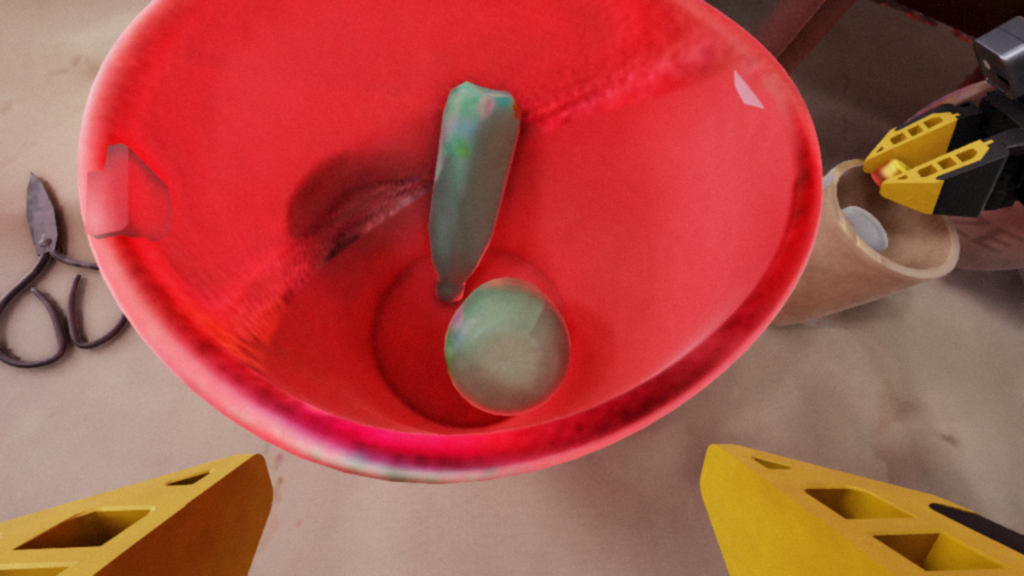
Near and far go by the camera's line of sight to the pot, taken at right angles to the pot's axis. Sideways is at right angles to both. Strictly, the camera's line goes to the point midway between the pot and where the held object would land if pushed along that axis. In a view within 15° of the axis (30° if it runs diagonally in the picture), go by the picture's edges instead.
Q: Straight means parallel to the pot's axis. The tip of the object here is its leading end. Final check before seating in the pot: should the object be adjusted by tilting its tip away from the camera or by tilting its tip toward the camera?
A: It should be adjusted by tilting its tip 12.8° away from the camera.

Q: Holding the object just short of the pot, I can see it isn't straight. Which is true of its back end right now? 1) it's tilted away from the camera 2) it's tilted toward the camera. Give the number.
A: 1

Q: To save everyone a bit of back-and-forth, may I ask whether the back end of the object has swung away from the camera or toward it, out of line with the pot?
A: Away

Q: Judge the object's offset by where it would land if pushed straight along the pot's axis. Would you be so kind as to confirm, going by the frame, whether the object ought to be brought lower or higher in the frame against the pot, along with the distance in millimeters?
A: Lower, 27.0 mm
